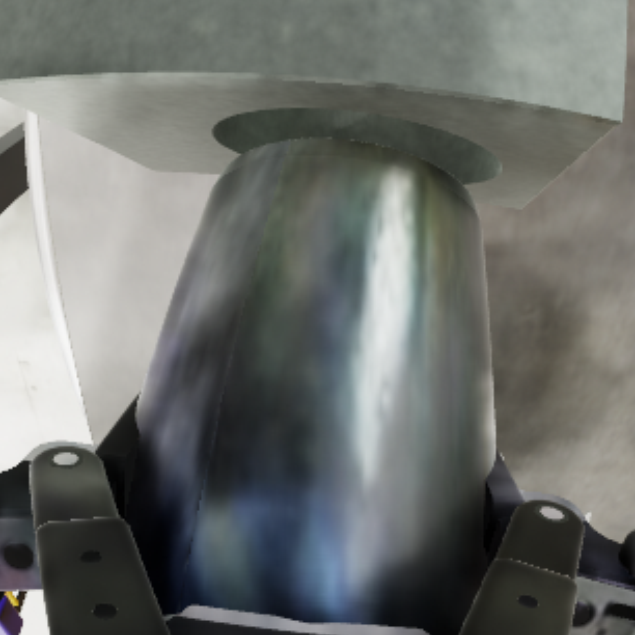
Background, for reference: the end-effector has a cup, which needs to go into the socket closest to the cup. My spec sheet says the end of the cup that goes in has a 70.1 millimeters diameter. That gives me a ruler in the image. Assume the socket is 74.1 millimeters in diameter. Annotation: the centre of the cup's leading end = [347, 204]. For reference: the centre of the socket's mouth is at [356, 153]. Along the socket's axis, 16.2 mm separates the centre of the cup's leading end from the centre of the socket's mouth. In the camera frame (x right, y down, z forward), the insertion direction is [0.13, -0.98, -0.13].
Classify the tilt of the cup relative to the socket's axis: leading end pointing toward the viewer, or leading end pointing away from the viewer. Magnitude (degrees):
17 degrees away
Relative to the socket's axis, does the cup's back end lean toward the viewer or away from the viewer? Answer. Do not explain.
toward
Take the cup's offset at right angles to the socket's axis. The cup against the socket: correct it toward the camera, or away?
away
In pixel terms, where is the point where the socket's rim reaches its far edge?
[352, 179]
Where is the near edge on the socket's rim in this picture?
[362, 112]
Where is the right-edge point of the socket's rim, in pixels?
[497, 175]
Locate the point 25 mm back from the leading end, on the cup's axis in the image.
[332, 308]
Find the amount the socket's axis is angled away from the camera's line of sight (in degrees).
77
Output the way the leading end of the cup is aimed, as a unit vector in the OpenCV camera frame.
[0.11, -0.98, 0.16]
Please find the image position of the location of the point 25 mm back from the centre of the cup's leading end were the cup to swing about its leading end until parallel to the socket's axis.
[332, 313]
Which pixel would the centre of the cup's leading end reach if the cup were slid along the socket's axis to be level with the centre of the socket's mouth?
[356, 137]
